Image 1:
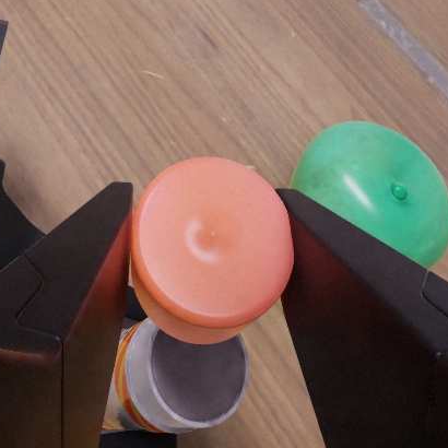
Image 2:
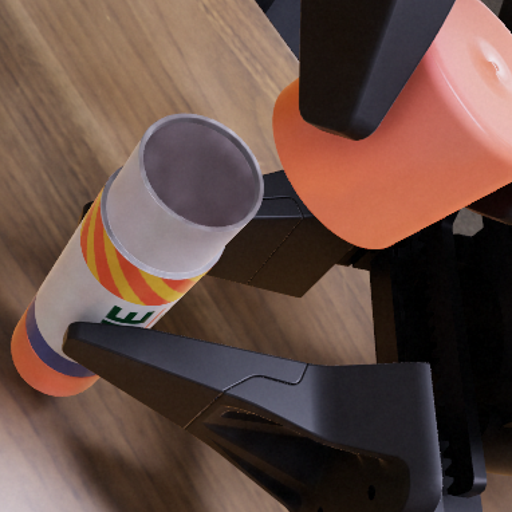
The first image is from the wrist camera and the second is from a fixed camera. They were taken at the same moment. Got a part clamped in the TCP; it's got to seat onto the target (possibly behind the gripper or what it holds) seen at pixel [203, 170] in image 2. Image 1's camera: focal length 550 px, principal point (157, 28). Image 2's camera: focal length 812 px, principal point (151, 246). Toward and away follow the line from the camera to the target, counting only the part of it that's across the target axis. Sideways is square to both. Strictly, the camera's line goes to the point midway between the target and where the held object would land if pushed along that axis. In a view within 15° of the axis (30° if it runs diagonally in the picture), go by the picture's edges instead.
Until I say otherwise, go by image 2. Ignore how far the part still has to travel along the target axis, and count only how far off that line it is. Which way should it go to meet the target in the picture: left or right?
Left
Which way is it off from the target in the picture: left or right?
Right
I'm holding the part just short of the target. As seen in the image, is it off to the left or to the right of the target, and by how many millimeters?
To the right, 15.7 mm
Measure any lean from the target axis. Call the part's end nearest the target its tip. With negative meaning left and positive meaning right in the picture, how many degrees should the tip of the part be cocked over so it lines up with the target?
10.5°
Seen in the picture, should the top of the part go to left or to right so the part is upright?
left
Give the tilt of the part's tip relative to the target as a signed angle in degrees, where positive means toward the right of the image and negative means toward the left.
-10.5°
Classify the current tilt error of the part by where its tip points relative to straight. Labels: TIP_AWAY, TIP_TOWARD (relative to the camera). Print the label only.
TIP_TOWARD
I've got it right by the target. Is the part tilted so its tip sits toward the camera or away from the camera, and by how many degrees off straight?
Tip toward the camera, 9.4°
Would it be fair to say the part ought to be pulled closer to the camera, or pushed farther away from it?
pushed
